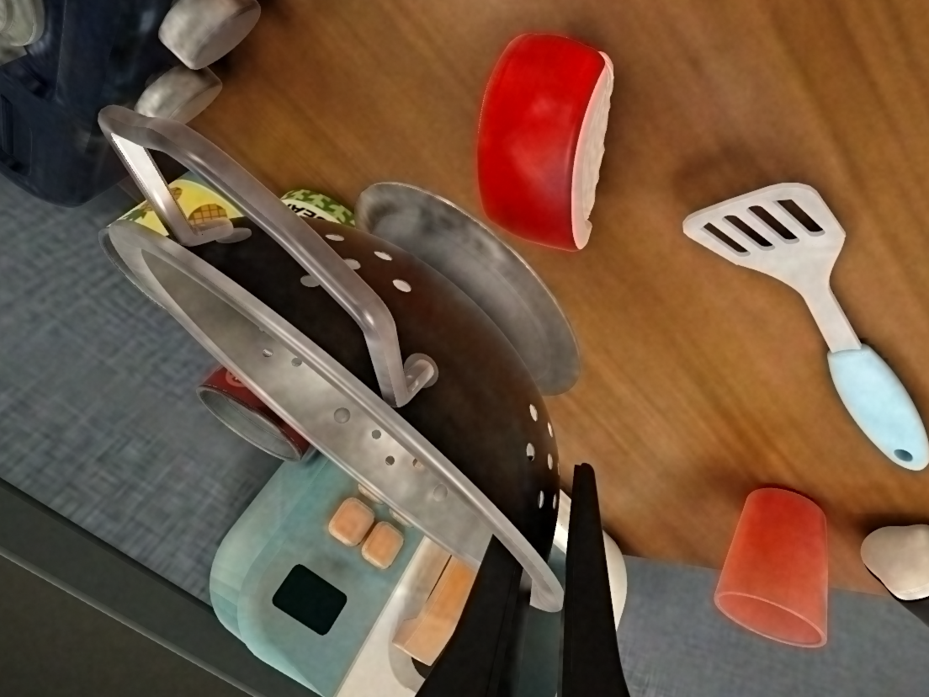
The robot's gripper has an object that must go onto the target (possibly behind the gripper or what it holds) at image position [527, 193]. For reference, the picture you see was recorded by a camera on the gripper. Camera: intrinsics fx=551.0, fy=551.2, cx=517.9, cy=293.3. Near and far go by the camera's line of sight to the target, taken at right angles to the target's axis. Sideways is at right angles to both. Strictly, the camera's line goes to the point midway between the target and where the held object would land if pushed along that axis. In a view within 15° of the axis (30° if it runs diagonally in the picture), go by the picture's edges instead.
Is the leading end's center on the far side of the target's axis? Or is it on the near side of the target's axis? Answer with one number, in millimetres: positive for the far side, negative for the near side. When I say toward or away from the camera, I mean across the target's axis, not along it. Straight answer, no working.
3.3
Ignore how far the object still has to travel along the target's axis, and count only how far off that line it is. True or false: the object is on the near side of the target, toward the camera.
False
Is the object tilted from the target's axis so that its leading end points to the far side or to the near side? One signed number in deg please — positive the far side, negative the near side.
-9
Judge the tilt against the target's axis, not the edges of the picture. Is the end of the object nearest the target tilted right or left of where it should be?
right
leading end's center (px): (462, 297)
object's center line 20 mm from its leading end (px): (401, 365)
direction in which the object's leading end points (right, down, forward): [0.57, -0.68, 0.47]
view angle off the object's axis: 66 degrees
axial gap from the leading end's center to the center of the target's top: 34.1 mm
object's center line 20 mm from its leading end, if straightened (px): (413, 367)
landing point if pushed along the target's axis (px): (527, 206)
